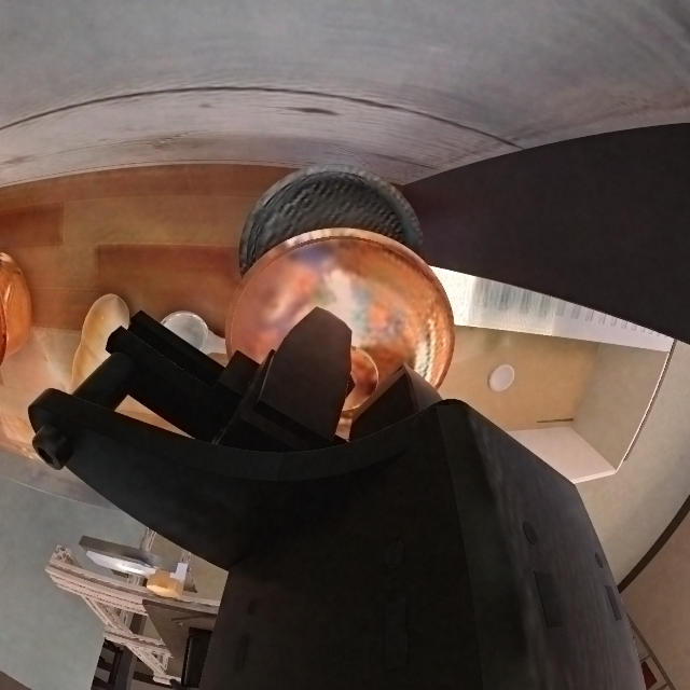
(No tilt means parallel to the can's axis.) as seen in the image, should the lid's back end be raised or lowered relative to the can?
it should be raised.

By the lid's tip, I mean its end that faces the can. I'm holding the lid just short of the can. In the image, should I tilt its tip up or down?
Down

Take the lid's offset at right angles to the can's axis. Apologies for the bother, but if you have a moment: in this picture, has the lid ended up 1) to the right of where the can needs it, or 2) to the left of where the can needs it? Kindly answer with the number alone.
1

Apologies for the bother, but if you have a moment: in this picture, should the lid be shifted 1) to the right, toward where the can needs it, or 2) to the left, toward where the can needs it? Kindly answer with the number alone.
2

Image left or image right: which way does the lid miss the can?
Image right

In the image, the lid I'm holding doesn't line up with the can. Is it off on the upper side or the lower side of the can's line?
lower

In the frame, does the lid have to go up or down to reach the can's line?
It has to go up in the frame.

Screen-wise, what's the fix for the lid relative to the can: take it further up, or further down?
Take it further up on the screen.

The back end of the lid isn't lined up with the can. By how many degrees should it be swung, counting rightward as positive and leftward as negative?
+4.9°

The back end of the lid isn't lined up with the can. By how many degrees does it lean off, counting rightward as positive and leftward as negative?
-4.9°
